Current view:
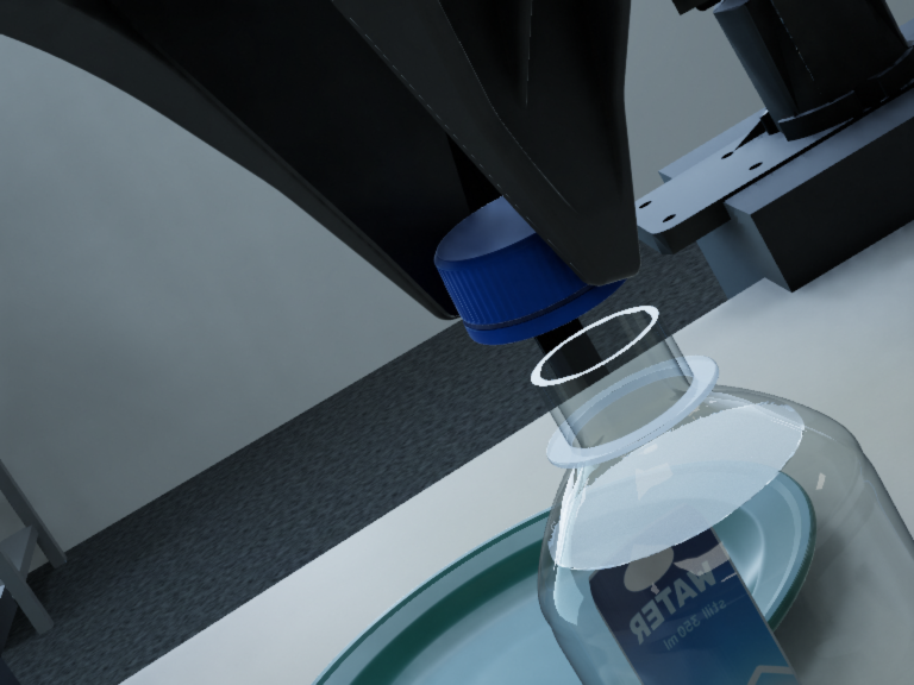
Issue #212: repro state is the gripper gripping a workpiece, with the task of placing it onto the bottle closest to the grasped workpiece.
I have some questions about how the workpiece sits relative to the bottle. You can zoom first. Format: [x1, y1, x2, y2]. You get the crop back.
[360, 110, 710, 460]
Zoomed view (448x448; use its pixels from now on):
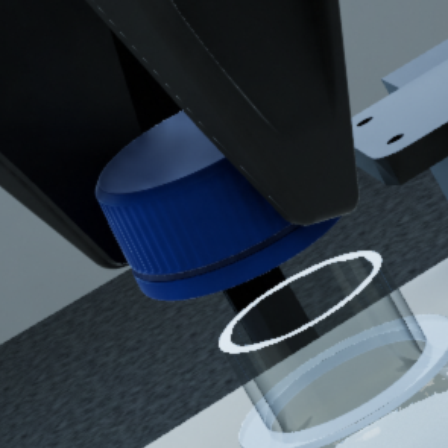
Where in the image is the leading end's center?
[246, 238]
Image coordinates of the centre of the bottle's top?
[299, 301]
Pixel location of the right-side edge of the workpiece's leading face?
[351, 185]
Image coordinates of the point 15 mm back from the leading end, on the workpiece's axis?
[196, 138]
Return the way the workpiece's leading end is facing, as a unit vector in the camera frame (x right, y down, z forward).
[0.44, 0.84, 0.33]
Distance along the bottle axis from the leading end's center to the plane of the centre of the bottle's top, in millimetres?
10.2 mm
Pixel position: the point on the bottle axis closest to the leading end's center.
[261, 234]
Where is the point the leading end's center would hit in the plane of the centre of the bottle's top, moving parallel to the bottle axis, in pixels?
[284, 304]
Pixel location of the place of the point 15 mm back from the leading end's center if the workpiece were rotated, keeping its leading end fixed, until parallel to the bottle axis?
[189, 139]
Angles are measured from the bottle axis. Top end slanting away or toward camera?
toward
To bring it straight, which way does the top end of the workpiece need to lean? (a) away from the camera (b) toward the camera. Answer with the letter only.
a
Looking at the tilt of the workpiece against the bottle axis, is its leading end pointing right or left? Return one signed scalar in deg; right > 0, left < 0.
-3
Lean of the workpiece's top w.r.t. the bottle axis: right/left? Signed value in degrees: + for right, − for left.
3
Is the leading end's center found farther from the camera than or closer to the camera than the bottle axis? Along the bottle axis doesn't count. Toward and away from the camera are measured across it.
Farther
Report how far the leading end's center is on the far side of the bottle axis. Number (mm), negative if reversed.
2.2
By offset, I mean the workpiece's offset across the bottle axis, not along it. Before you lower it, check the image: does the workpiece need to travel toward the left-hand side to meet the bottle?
No
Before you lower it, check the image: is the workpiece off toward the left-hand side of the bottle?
Yes
